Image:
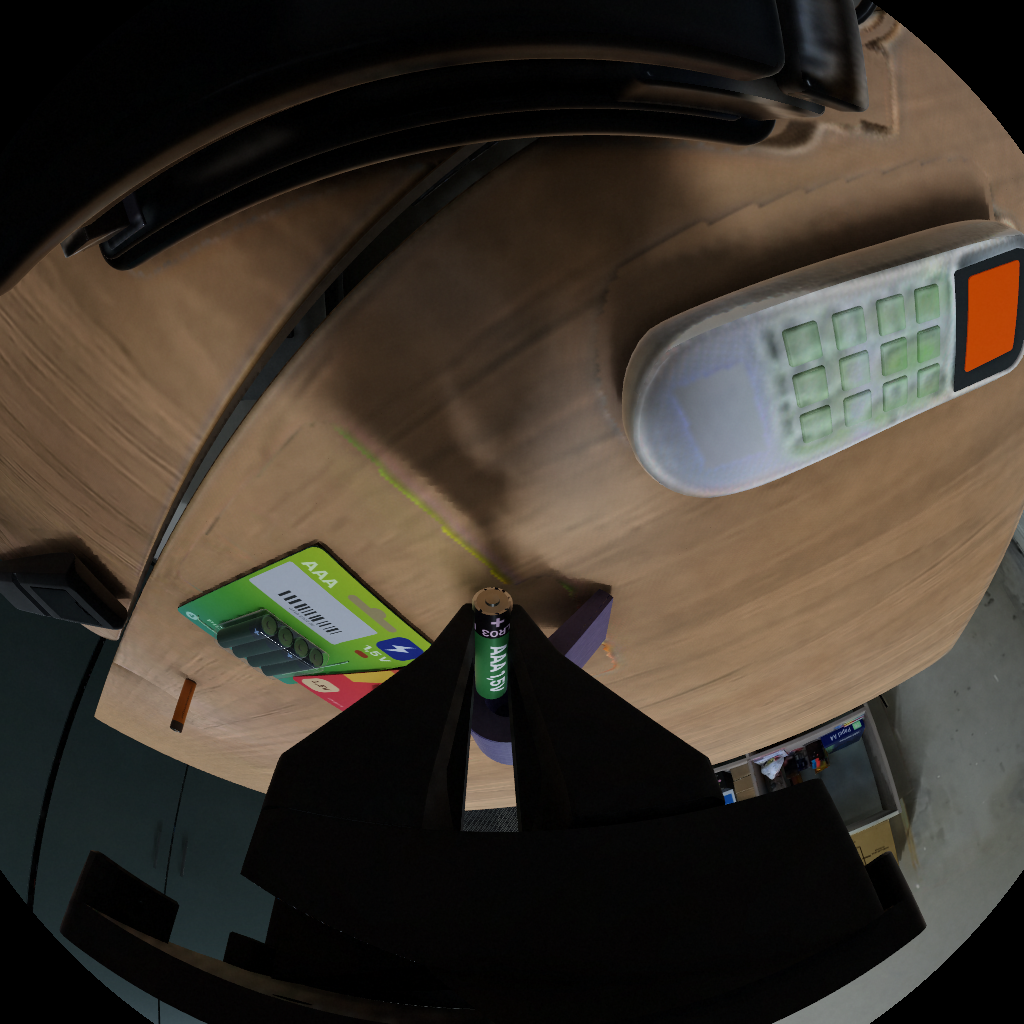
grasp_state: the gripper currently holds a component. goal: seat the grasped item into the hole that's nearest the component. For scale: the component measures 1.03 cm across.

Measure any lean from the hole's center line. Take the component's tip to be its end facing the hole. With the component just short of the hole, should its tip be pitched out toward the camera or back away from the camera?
Back away from the camera
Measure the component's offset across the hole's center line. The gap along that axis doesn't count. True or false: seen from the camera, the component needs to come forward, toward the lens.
True
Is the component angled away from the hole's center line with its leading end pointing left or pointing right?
Left
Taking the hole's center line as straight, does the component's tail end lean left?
No
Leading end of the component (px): (491, 686)
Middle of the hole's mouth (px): (508, 694)
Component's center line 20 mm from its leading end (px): (491, 652)
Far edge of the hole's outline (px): (502, 674)
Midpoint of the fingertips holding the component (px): (491, 621)
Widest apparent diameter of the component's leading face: 31 px
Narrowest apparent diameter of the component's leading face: 26 px
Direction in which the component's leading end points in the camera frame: [-0.04, 0.80, 0.60]
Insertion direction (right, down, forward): [0.08, 0.72, 0.69]
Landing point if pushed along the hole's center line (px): (492, 690)
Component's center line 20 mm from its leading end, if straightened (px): (483, 659)
